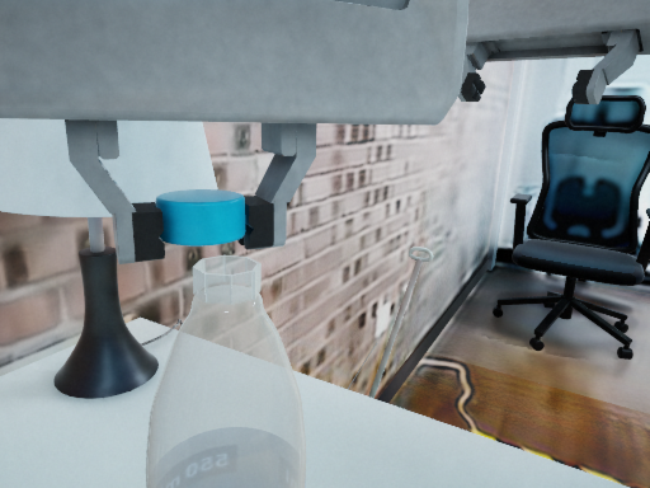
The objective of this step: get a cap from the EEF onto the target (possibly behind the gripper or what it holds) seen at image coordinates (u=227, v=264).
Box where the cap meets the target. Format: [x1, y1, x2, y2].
[90, 100, 320, 330]
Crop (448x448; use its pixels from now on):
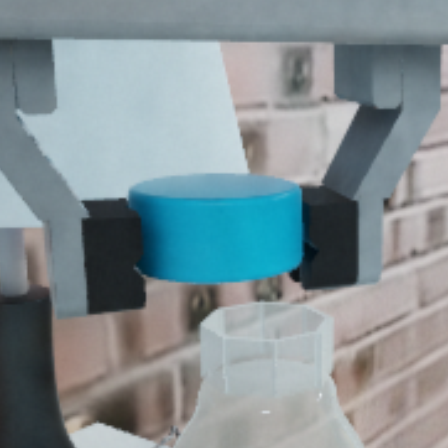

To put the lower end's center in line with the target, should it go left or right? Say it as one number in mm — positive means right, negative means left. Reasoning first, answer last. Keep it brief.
Lower end at (219, 264), target at (267, 320)
Gap along the axis ≈ 12.2 mm
Pushed straight on, it lands at (220, 325)
Its miss has a component of 46.9 px left
Scale that way ≈ 5.3 px/mm
Offset = 46.9 / 5.3 = 8.8 mm
Final answer: 8.8

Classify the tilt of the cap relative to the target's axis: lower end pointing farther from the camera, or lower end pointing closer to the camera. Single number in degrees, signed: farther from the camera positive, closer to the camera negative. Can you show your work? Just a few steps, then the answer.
If it were straight, the cap would be seen about 75° from end-on
It's seen about 76° from end-on
Its tail end leans 76 - 75 = 1° farther from the camera, so its lower end points closer to the camera
Final answer: -1

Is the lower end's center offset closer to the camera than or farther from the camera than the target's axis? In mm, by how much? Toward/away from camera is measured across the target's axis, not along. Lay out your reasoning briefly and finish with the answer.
Lower end at (219, 264), target at (267, 320)
Gap along the axis ≈ 12.2 mm
Pushed straight on, it lands at (220, 325)
Its miss has a component of 4.3 px closer to the camera
Scale that way ≈ 1.63 px/mm
Offset = 4.3 / 1.63 = 2.6 mm
Final answer: Closer, 2.6 mm
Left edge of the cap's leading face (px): (132, 266)
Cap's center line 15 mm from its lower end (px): (216, 184)
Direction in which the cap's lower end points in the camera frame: [-0.03, 0.97, 0.26]
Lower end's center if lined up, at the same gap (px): (267, 260)
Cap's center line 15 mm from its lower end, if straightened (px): (217, 185)
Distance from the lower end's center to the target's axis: 9.2 mm
